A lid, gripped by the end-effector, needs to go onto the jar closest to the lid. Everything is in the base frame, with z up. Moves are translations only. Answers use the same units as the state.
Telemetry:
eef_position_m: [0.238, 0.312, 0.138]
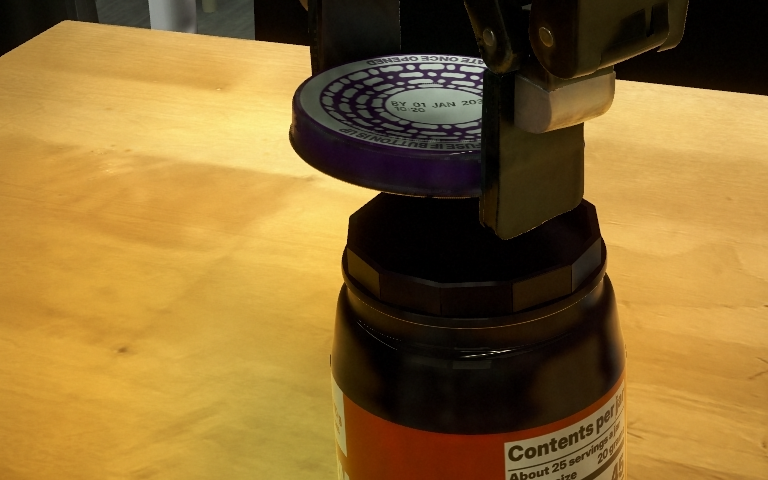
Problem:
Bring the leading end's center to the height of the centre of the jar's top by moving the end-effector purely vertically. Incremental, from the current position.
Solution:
[0.000, 0.000, -0.022]

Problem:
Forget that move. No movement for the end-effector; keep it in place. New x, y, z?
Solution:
[0.238, 0.312, 0.138]
